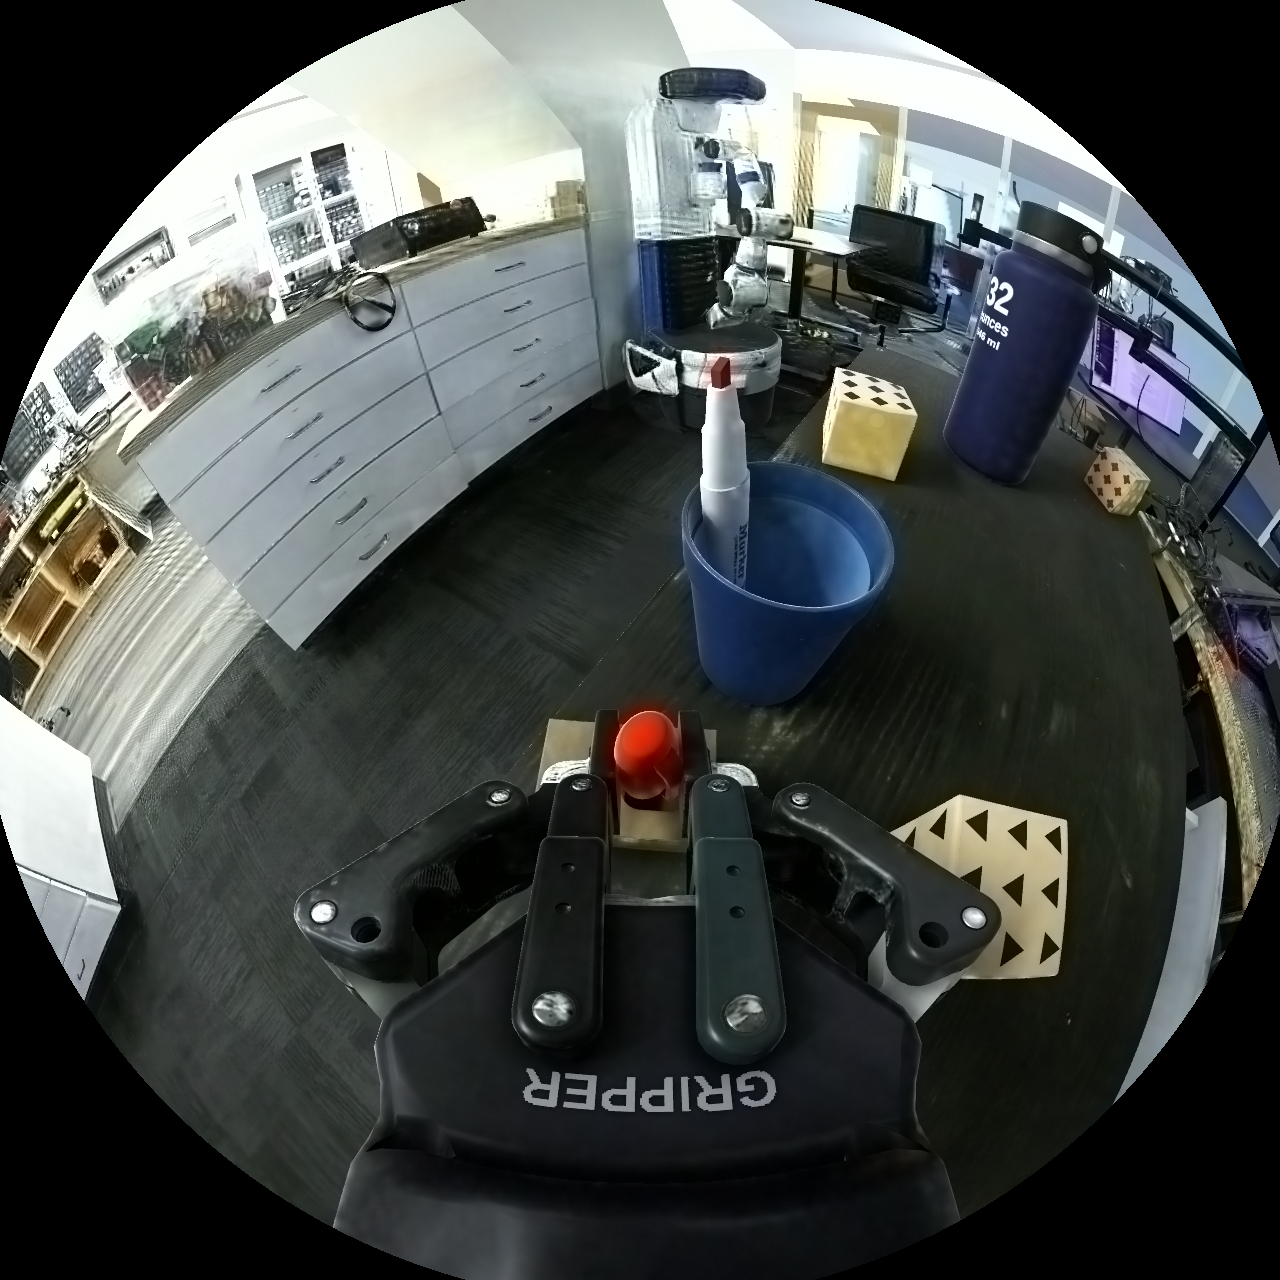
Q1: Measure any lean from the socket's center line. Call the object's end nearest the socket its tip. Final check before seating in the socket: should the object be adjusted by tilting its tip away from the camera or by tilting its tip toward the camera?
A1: It should be adjusted by tilting its tip 6° toward the camera.

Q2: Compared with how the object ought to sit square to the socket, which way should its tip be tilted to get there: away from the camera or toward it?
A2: Toward it

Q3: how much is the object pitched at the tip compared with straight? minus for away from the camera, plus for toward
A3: -6°

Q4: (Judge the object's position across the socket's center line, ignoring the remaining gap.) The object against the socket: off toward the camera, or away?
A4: away

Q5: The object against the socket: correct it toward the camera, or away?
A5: toward the camera

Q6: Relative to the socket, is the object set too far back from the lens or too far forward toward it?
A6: Too far back from the lens, 2.0 mm.
